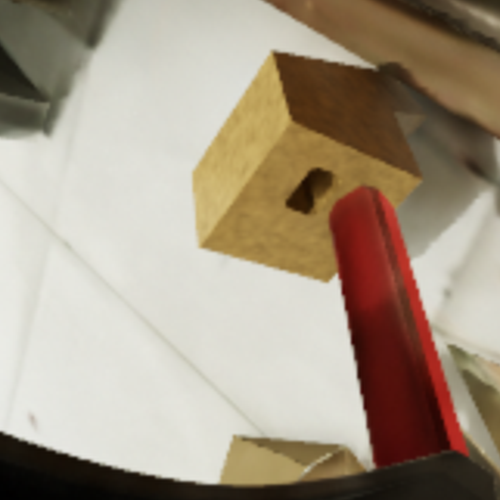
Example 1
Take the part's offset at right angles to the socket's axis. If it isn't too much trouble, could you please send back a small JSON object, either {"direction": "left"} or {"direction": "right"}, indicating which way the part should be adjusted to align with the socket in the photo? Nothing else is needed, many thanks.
{"direction": "left"}
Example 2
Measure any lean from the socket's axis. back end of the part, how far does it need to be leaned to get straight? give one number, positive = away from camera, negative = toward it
+4°
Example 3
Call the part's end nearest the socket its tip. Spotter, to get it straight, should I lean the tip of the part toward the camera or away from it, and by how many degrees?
Toward the camera, 4°
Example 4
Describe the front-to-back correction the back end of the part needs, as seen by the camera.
Leaning away from the camera
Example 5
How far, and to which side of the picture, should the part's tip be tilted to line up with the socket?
4° to the left
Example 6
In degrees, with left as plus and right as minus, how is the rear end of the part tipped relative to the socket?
+4°
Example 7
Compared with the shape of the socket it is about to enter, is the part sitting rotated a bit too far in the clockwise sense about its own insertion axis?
Yes
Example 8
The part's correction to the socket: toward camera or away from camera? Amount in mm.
Away from camera, 5.2 mm.
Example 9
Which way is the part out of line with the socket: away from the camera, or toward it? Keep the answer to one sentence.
It is out of line toward the camera.
